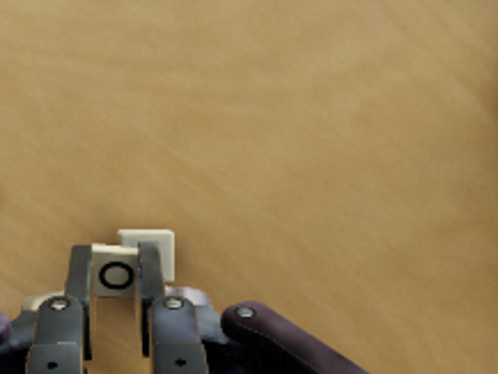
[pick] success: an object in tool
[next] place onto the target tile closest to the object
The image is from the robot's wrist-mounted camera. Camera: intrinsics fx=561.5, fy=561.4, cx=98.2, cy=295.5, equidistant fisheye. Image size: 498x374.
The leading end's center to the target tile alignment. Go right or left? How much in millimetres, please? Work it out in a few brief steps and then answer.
Leading end at (116, 269), target tile at (147, 258)
Gap along the axis ≈ 7.8 mm
Pushed straight on, it lands at (118, 265)
Its miss has a component of 29.1 px left
Scale that way ≈ 2.83 px/mm
Offset = 29.1 / 2.83 = 10.3 mm
So: right, 10.3 mm
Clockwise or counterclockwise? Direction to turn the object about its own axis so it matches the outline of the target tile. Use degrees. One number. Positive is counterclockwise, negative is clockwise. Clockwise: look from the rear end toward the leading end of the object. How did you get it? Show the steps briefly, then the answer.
Across its leading end, its midline runs from (88, 267) to (143, 272)
Matched to the target tile, that would run from (88, 270) to (144, 269)
So it's rolled about 8° clockwise
So: 8
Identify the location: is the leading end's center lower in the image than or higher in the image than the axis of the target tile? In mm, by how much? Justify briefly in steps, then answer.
Leading end at (116, 269), target tile at (147, 258)
Gap along the axis ≈ 7.8 mm
Pushed straight on, it lands at (118, 265)
Its miss has a component of 7.7 px down in the image
Scale that way ≈ 2.78 px/mm
Offset = 7.7 / 2.78 = 2.8 mm
So: lower, 2.8 mm
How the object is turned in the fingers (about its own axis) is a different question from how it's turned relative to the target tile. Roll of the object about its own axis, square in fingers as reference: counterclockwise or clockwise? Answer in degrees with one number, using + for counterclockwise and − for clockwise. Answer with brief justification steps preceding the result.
Across its leading end, its midline runs from (88, 267) to (143, 272)
Square in the fingers, that would run from (88, 270) to (144, 269)
So it's rolled about 7° clockwise
So: -7
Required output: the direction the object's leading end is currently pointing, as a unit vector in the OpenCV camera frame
[0.02, -0.53, 0.85]
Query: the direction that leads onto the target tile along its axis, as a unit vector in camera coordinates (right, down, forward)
[0.11, -0.26, 0.96]
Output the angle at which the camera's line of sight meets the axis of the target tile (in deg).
12°
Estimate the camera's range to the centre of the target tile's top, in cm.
19.8 cm
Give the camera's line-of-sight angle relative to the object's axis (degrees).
29°
